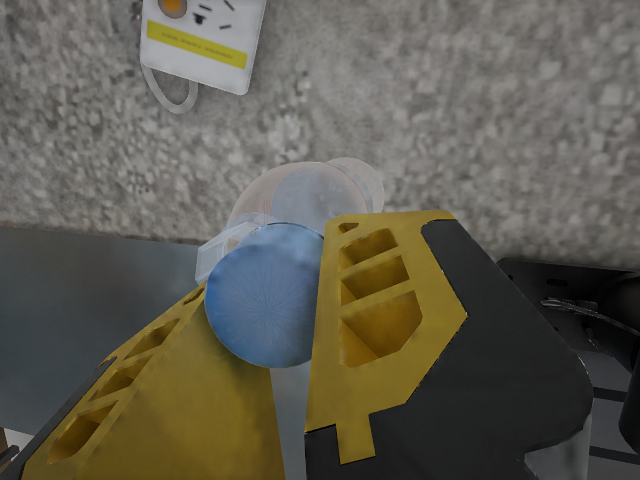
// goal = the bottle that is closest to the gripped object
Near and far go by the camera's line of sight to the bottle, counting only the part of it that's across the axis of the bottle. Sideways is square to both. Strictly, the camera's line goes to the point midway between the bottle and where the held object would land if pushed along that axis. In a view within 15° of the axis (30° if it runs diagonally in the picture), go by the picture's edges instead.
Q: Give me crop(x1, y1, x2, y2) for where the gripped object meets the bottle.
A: crop(180, 130, 500, 450)
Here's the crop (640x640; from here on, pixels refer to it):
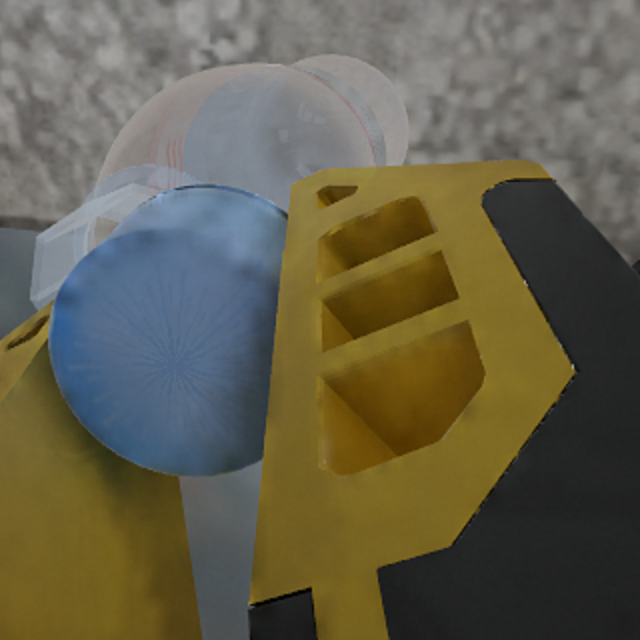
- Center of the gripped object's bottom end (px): [216, 296]
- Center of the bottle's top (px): [107, 291]
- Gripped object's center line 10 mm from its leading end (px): [196, 329]
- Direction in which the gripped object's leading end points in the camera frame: [0.16, -0.29, 0.94]
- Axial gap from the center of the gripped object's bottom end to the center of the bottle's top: 4 mm
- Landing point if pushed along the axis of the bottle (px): [225, 287]
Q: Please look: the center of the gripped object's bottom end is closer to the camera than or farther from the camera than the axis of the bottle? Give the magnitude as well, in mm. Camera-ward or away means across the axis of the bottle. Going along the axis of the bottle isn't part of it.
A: 15 mm closer
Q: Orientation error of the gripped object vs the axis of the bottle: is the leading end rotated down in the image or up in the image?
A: Up
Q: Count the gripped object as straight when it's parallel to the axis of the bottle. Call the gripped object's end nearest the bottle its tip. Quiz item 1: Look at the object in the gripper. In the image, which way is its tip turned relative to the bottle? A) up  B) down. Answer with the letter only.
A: A
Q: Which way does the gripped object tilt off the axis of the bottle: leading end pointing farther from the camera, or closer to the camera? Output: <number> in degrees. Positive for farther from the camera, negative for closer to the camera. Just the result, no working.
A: 1.0
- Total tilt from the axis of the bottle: 5.4 deg
